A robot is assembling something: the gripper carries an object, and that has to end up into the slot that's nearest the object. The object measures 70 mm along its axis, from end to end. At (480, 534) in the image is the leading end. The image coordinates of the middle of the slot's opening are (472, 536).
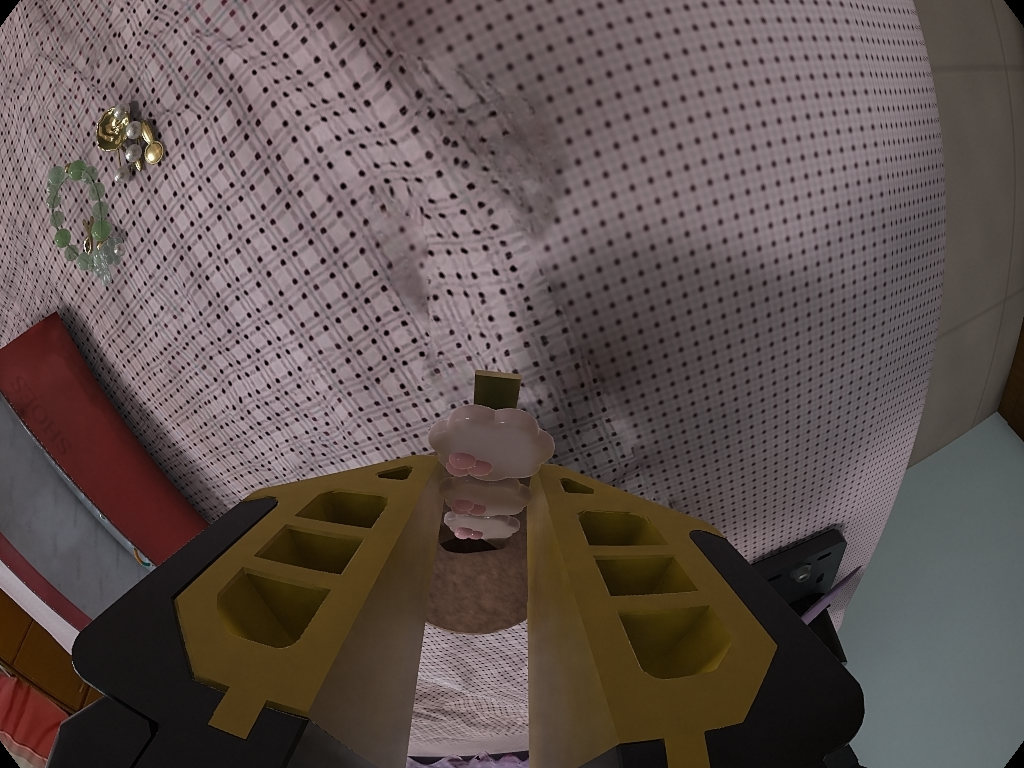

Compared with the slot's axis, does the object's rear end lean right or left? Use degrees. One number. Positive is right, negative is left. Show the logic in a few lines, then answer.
Leading end at (480, 534)
50 mm back along its center line: (490, 461)
If it were straight, that would be at (494, 484)
The difference has a component of 4.9 px left
At about 5.86 px/mm, that's 4.9 / 5.86 = 0.8 mm
Its rear end leans asin(0.8 / 50) = 1° that way, so its leading end points right
Answer: -1
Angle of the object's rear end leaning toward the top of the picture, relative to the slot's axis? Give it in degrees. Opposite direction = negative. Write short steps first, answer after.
Leading end at (480, 534)
50 mm back along its center line: (490, 461)
If it were straight, that would be at (494, 484)
The difference has a component of 22.6 px toward the top of the picture
At about 5.54 px/mm, that's 22.6 / 5.54 = 4.1 mm
Its rear end leans asin(4.1 / 50) = 5° that way, so its leading end points toward the bottom of the picture
Answer: 5
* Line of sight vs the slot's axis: 10 deg
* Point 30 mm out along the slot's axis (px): (476, 513)
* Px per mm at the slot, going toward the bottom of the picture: 3.4
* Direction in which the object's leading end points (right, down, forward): [-0.10, 0.57, 0.82]
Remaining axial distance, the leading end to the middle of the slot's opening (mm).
Unclear when looking along the axis: about 0 to 13 mm. A look from the side would settle it.
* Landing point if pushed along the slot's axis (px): (480, 536)
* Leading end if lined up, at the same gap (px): (472, 534)
